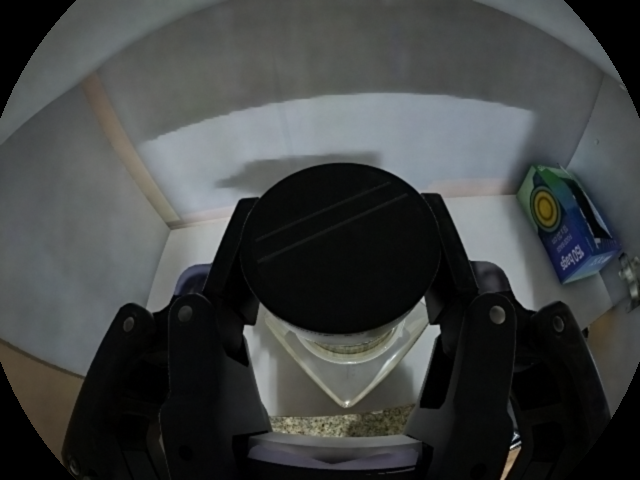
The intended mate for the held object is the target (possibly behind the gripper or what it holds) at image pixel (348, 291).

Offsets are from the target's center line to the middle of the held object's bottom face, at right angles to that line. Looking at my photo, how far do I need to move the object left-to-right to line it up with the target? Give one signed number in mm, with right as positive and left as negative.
+2.3 mm
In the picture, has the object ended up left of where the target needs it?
Yes
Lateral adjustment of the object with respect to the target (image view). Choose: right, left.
Right
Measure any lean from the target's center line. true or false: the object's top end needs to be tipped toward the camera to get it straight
false
